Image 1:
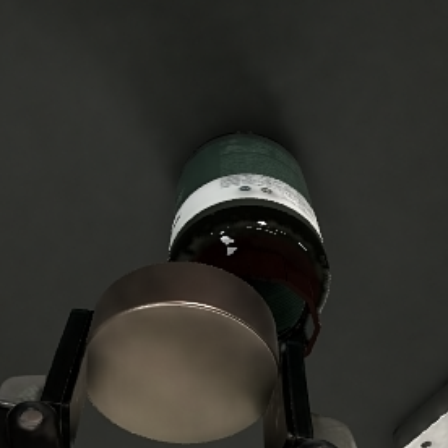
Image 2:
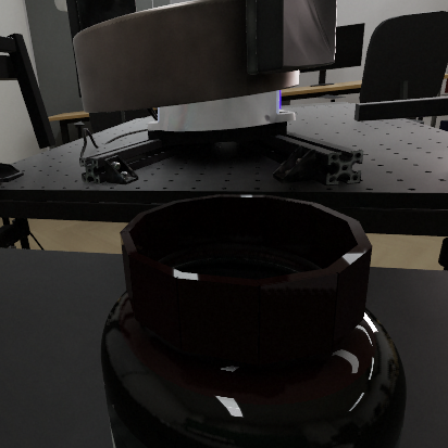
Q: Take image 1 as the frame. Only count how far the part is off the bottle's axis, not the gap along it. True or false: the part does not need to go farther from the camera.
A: False
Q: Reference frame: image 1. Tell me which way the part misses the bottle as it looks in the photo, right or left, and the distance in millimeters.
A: Left, 21.8 millimeters
